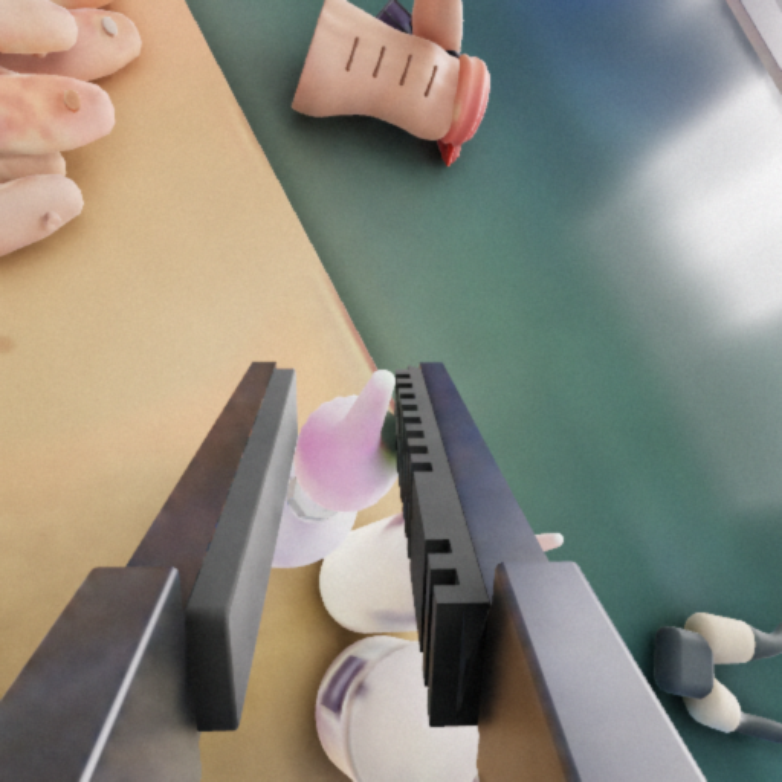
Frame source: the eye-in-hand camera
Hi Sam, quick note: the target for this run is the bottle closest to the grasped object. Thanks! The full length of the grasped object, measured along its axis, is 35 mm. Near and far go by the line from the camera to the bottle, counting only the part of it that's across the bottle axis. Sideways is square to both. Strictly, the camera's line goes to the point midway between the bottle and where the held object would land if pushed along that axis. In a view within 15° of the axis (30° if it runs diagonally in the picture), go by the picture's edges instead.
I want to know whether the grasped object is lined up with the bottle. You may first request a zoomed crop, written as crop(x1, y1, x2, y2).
crop(200, 250, 580, 630)
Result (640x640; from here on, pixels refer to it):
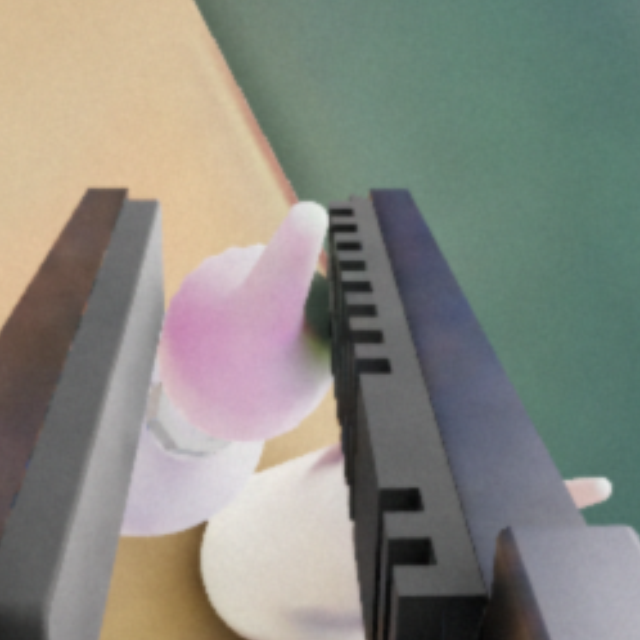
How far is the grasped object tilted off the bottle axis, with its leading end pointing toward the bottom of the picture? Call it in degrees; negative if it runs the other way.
11
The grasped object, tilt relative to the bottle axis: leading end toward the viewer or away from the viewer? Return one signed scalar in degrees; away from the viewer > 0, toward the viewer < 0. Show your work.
Leading end at (242, 359)
30 mm back along its center line: (290, 242)
If it were straight, that would be at (372, 291)
The difference has a component of 48.5 px toward the viewer
At about 12.46 px/mm, that's 48.5 / 12.46 = 3.9 mm
Its tail end leans asin(3.9 / 30) = 7° that way, so its leading end points away from the viewer
Answer: 7
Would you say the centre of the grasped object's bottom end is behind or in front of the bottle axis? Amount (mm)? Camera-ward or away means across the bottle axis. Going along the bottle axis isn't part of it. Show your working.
Leading end at (242, 359), bottle at (202, 406)
Gap along the axis ≈ 42.8 mm
Pushed straight on, it lands at (140, 411)
Its miss has a component of 58.2 px toward the viewer
Scale that way ≈ 7.31 px/mm
Offset = 58.2 / 7.31 = 8.0 mm
Answer: in front, 8.0 mm
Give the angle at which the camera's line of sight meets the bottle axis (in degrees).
18 degrees
